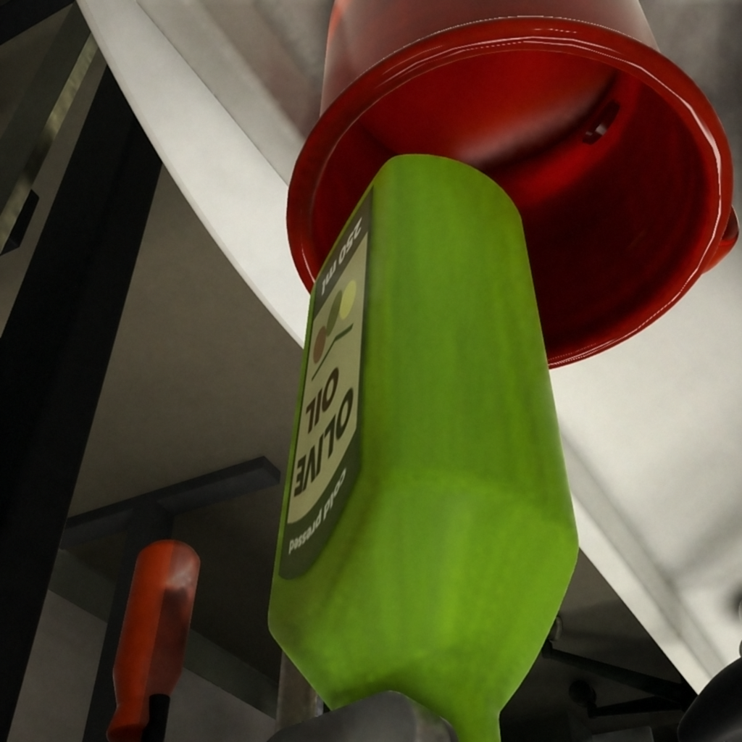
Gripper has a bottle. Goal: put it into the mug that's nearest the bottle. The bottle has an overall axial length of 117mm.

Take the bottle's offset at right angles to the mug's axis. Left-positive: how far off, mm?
18 mm

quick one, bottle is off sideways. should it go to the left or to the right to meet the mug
to the right

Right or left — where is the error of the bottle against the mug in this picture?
Left

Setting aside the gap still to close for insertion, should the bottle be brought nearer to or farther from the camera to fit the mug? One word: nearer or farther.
farther

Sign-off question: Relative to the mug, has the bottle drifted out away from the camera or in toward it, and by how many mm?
In toward the camera, 9 mm

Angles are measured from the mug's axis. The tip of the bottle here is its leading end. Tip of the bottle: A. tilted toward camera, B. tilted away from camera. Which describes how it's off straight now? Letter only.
B

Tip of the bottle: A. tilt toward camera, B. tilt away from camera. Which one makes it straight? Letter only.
A

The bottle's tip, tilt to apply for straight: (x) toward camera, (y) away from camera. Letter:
x
